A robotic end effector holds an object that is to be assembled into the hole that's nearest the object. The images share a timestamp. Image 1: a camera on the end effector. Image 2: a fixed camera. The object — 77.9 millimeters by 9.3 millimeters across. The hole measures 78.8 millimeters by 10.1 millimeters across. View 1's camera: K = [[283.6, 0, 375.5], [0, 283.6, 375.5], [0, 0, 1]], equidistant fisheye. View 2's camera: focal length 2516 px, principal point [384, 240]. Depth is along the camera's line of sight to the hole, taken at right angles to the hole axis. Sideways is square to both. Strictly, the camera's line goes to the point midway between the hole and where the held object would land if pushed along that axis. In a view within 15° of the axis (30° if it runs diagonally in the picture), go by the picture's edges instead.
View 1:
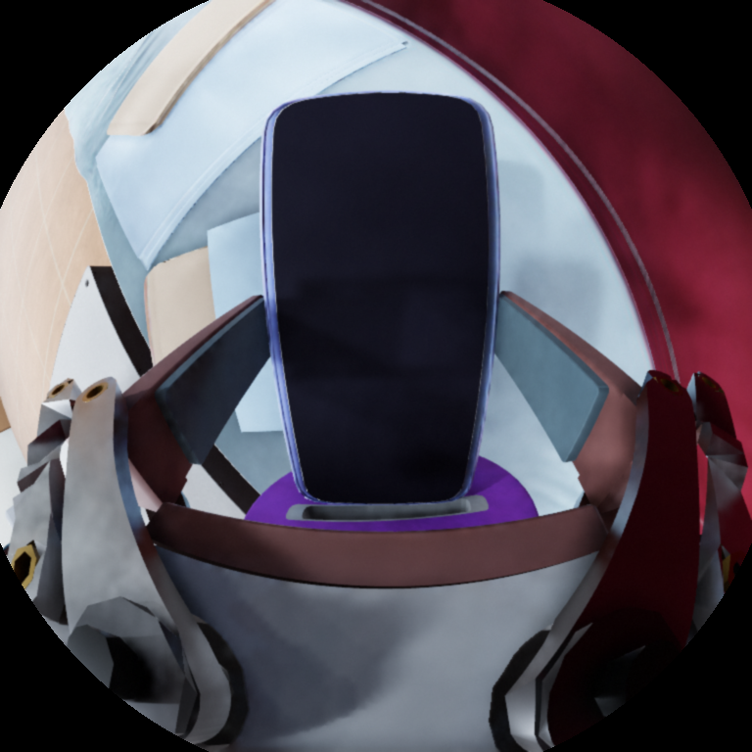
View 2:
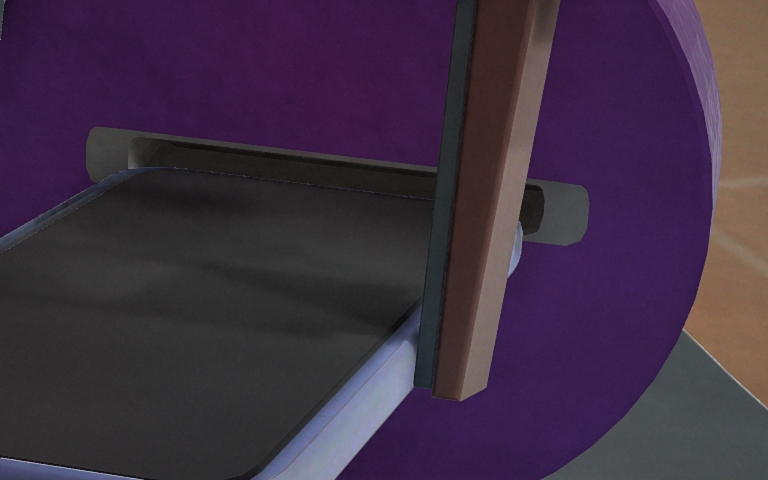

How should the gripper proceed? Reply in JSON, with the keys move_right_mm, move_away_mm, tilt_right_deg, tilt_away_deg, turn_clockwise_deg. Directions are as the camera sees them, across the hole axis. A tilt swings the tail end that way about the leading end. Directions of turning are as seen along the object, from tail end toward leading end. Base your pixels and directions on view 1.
{"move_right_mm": -0.2, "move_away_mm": -2.2, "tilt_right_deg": -4, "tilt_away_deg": 7, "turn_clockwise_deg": 1}
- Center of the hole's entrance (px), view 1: [384, 511]
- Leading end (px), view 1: [383, 500]
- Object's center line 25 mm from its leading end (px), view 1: [383, 457]
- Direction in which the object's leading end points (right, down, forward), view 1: [0.02, 0.93, 0.36]
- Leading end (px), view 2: [327, 206]
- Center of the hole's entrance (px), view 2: [333, 186]
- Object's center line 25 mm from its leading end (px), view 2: [287, 237]
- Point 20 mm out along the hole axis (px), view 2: [311, 223]
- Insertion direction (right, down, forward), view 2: [0.18, -0.35, 0.92]
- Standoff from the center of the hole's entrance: 5.4 mm
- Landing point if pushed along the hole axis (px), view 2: [333, 197]
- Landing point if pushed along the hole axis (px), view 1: [384, 508]
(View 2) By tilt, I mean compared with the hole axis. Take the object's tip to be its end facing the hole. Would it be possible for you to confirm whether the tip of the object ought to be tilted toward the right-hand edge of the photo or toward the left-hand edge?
It ought to be tilted toward the left-hand edge.
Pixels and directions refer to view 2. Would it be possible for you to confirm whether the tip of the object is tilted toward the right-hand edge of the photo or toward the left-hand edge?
It is tilted toward the right-hand edge.
